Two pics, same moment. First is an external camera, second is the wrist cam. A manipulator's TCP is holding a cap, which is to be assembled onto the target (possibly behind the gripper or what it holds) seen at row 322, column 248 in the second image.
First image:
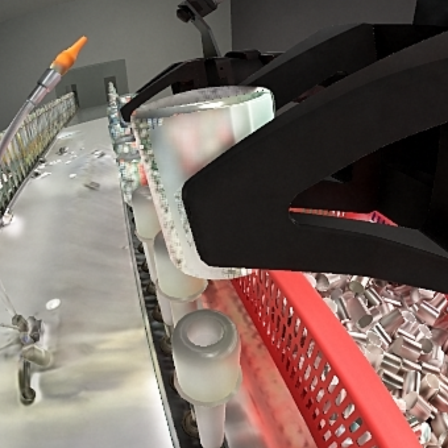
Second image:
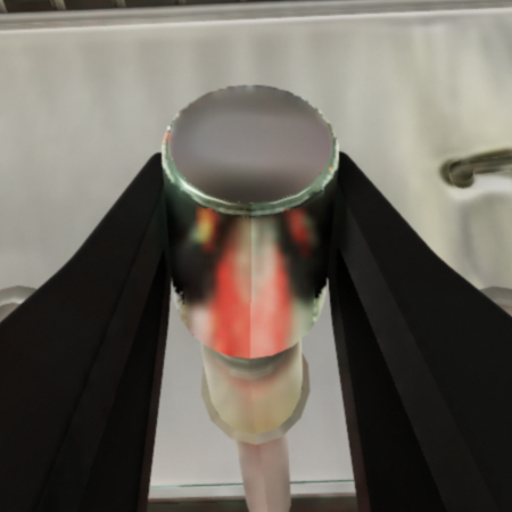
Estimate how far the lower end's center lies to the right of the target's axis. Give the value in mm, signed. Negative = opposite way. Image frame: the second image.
0.9
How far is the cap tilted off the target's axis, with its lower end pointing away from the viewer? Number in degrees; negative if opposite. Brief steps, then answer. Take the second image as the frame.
If it were straight, the cap would be seen about 28° from end-on
It's seen about 35° from end-on
Its top leans 35 - 28 = 7° away from the viewer, so its lower end points toward the viewer
Final answer: -7
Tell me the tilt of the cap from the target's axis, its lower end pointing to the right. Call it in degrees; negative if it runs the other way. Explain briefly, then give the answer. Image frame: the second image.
Lower end at (249, 280)
30 mm back along its center line: (250, 149)
If it were straight, that would be at (238, 170)
The difference has a component of 14.3 px to the right
At about 7.02 px/mm, that's 14.3 / 7.02 = 2.0 mm
Its top leans asin(2.0 / 30) = 4° that way, so its lower end points to the left
Final answer: -4
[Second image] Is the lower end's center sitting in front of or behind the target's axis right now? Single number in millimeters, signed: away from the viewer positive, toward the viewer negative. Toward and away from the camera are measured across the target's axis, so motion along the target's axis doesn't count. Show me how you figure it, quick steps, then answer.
The second image: lower end at (249, 280), target at (248, 322)
The first image: lower end at (225, 242), target at (205, 330)
Let g be the gap along the axis, d the offset away from the second image's camera, and s the offset to the right in the second image
s ≈ 0.9 mm
In the second image it looks 6.0 mm out along the axis: 0.42 g + 0.91 d - 0.01 s = 6.0
In the first image it looks 19.3 mm out along the axis: 0.62 g - 0.28 d + 0.73 s = 19.3
Solving: g = 27.4 mm, d = -6.0 mm
Final answer: -6.0
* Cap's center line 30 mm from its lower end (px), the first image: (201, 106)
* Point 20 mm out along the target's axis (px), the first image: (203, 276)
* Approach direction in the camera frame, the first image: [0.04, 0.72, 0.69]
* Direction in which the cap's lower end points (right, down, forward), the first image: [0.18, 0.73, 0.66]
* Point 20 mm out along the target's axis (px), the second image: (243, 269)
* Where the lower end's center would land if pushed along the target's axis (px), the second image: (256, 353)
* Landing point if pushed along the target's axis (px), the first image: (223, 321)
